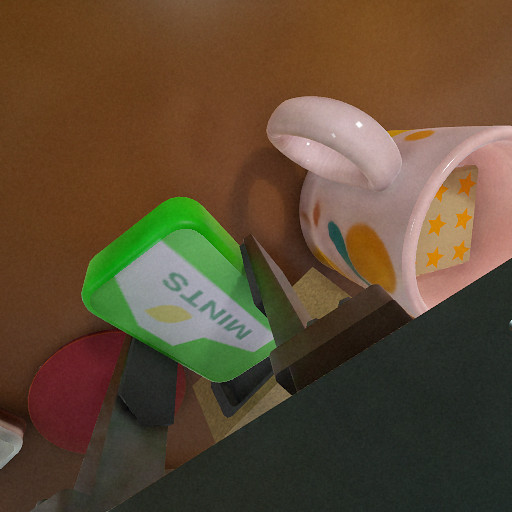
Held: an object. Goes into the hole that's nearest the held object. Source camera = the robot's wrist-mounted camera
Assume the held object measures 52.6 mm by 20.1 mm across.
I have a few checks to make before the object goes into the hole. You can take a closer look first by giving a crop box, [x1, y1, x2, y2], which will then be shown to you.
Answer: [90, 190, 380, 480]
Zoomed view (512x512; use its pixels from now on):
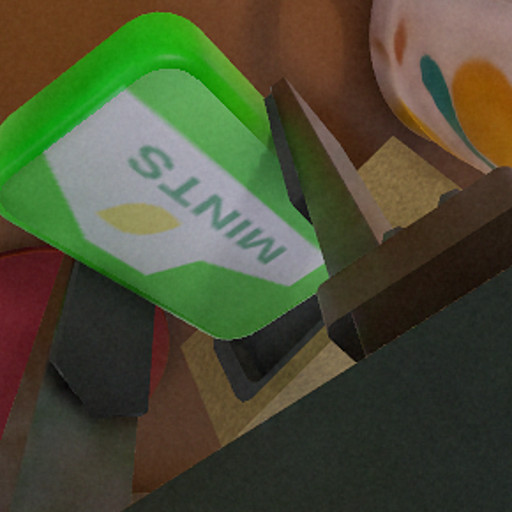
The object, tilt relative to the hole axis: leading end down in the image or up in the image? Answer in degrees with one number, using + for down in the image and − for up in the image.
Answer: 1
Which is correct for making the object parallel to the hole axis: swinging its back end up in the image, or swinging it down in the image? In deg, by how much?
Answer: down, 1°
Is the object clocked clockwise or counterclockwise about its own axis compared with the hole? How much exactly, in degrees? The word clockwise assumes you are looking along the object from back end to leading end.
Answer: clockwise, 14°
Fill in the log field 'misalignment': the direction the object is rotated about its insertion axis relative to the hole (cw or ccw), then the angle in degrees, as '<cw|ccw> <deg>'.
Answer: cw 14
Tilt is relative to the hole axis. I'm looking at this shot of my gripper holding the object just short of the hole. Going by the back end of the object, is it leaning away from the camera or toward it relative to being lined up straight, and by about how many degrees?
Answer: Away from the camera, 2°
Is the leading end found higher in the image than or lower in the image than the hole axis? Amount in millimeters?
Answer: higher, 4.0 mm
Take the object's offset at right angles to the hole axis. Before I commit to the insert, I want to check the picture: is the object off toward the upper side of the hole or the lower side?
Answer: It's off toward the upper side in the picture.
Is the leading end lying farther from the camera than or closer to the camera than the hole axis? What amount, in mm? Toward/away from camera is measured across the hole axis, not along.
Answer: closer, 5.0 mm
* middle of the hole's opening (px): (302,294)
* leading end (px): (298,274)
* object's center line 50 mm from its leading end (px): (183,183)
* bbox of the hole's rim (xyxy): [224, 210, 387, 388]
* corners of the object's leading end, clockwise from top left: (233,287), (348,210), (372,260), (245,342)
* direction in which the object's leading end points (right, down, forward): [0.54, 0.59, 0.60]
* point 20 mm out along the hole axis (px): (264,268)
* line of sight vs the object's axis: 42°
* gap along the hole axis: 12.5 mm
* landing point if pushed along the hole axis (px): (320,291)
